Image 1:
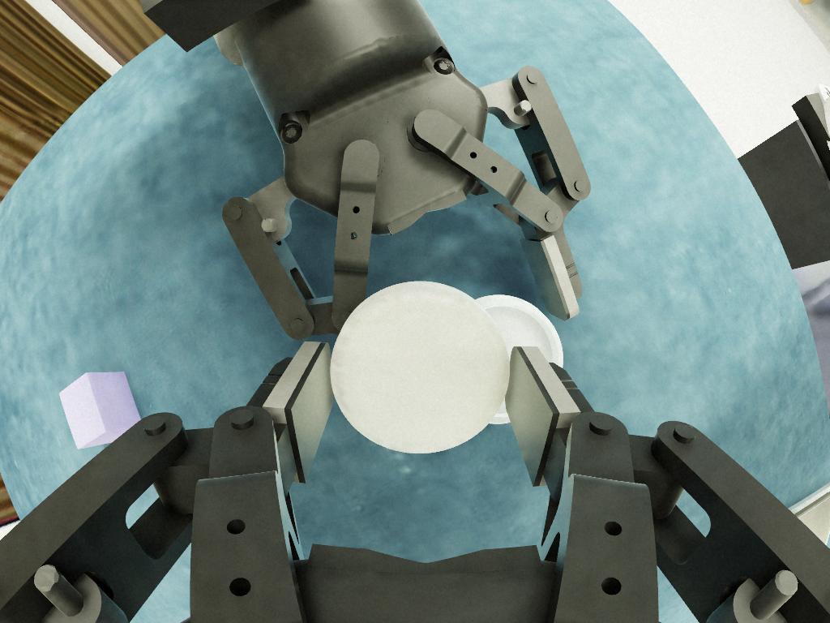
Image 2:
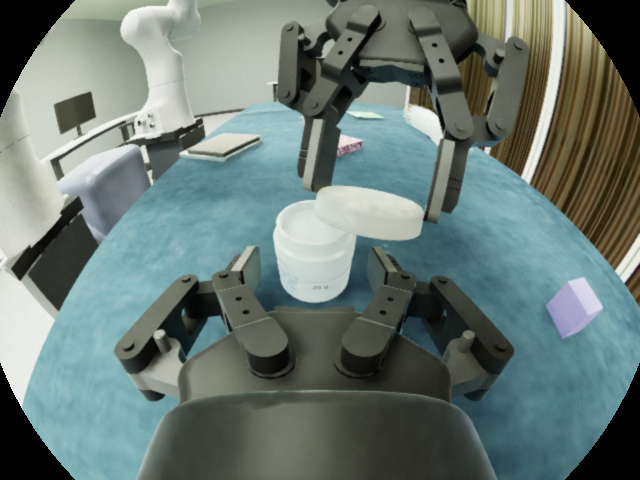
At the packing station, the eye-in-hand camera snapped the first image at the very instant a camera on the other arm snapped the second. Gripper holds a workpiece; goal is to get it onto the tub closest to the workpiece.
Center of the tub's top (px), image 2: (314, 219)
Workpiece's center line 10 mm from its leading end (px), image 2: (371, 200)
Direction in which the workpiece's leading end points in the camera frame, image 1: [-0.01, -0.24, 0.97]

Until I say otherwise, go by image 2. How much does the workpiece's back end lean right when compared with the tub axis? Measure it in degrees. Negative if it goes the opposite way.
+4

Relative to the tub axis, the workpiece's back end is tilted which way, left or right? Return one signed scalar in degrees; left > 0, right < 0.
-4
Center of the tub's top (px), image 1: (505, 361)
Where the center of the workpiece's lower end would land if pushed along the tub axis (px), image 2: (365, 233)
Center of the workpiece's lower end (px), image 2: (367, 219)

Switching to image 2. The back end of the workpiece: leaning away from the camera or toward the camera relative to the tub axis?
Away
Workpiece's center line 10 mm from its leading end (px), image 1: (420, 378)

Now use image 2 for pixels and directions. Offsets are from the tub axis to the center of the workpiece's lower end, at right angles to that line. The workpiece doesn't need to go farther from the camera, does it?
Yes, it does.

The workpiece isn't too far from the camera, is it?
No, it isn't.
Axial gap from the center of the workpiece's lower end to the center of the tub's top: 9.2 mm
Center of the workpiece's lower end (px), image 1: (419, 366)
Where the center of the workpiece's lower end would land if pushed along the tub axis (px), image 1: (420, 364)
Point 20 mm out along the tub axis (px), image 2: (315, 188)

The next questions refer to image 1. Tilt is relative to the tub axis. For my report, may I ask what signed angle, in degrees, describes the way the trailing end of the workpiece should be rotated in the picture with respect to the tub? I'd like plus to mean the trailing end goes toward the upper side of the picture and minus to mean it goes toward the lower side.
+19°

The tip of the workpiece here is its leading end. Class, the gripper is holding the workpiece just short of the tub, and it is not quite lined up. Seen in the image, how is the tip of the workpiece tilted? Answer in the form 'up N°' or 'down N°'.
up 19°
